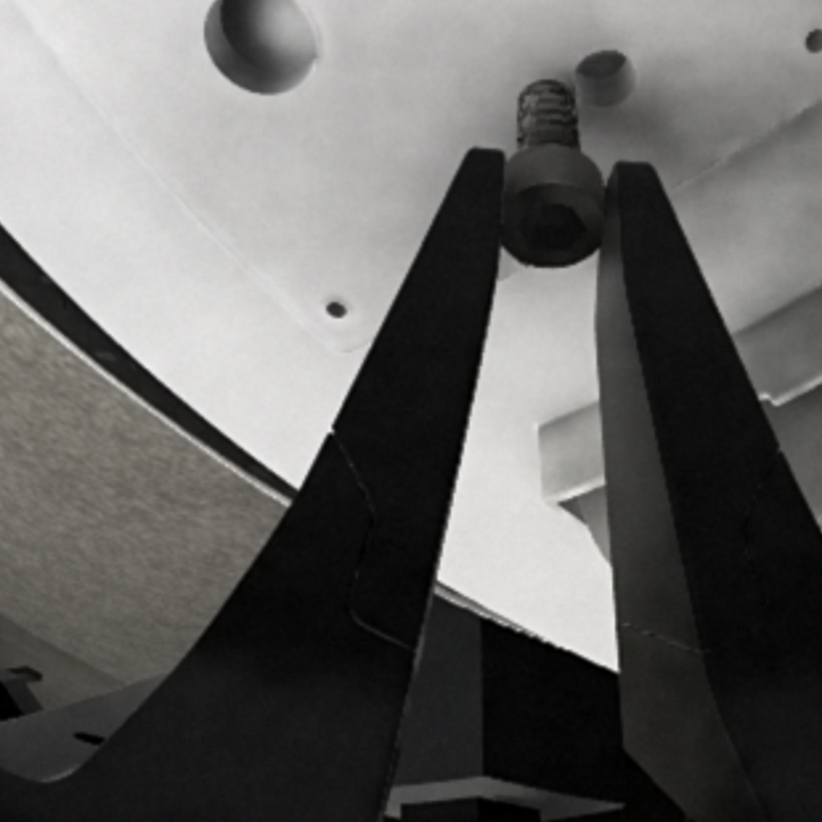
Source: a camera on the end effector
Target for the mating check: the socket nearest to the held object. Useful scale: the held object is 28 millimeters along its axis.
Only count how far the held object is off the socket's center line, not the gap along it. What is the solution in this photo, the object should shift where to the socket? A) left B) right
B

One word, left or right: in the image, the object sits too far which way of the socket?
left

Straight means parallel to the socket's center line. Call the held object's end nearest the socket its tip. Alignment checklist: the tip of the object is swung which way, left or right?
right

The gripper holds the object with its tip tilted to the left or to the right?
The tip is tilted to the right.

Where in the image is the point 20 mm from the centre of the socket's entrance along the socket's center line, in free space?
(623, 153)

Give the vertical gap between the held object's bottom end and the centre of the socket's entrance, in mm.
2.3 mm

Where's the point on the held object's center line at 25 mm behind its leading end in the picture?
(551, 210)

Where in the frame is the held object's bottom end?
(546, 102)

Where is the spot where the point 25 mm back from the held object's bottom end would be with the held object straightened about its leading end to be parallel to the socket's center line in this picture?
(556, 206)

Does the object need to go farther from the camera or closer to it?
Closer to the camera, by 0.8 mm.

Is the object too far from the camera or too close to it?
Too far from the camera, by 0.8 mm.

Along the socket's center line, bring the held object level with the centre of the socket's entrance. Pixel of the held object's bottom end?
(545, 94)

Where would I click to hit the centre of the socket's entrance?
(605, 79)
